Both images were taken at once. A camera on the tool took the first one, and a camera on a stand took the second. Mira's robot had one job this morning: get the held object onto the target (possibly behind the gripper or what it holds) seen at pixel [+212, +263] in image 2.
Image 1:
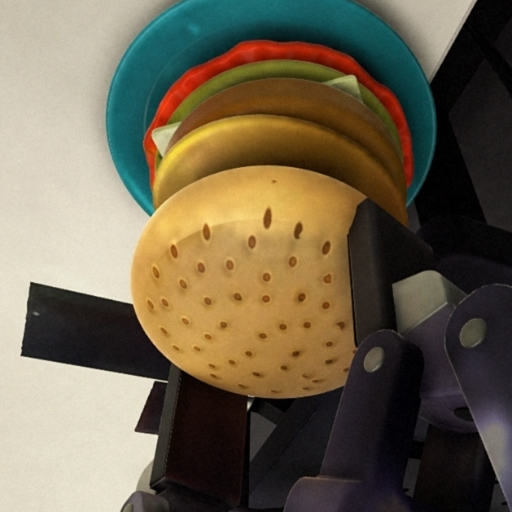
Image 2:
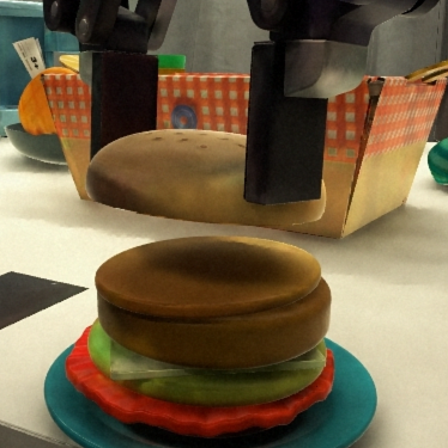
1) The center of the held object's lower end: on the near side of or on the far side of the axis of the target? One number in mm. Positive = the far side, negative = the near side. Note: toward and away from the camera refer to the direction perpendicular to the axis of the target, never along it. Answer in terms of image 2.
3.6
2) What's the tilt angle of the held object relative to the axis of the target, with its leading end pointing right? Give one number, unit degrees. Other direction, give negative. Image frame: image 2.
-5
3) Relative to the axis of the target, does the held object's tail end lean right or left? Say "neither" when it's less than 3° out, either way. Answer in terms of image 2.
Right
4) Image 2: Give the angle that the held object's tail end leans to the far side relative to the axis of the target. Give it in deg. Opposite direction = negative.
4
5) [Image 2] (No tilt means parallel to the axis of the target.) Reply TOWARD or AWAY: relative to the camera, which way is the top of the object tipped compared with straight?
AWAY
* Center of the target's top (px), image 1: [287, 226]
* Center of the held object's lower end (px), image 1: [276, 279]
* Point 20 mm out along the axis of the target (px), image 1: [289, 280]
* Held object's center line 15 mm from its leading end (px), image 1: [271, 322]
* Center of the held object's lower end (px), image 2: [203, 205]
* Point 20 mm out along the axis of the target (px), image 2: [214, 196]
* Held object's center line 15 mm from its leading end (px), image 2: [208, 154]
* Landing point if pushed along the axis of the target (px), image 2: [202, 259]
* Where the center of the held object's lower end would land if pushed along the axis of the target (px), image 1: [275, 235]
